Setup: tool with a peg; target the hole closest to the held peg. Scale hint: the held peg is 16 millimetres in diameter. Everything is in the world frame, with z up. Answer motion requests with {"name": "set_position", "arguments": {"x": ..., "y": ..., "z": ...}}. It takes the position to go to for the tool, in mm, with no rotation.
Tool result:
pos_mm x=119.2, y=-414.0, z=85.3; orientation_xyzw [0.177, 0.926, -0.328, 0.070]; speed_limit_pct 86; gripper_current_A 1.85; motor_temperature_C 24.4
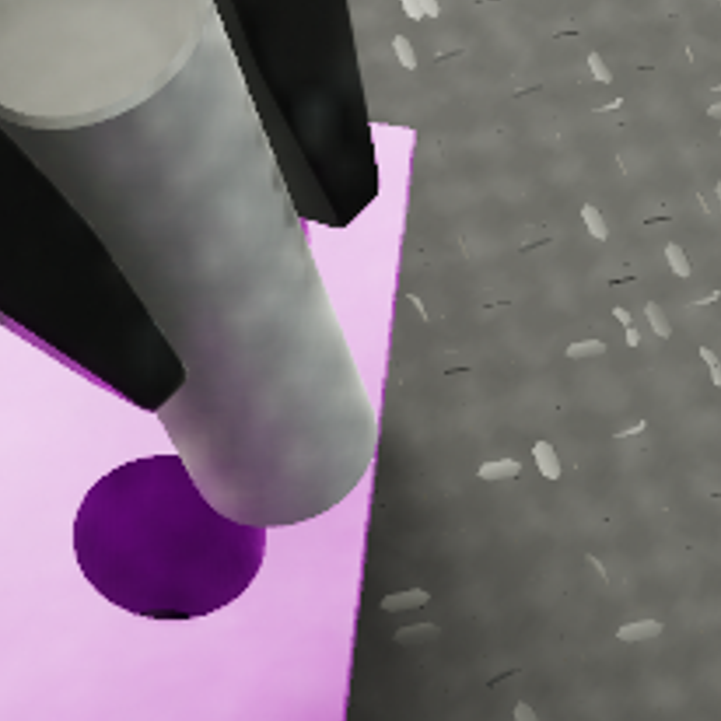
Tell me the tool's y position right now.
-414.0
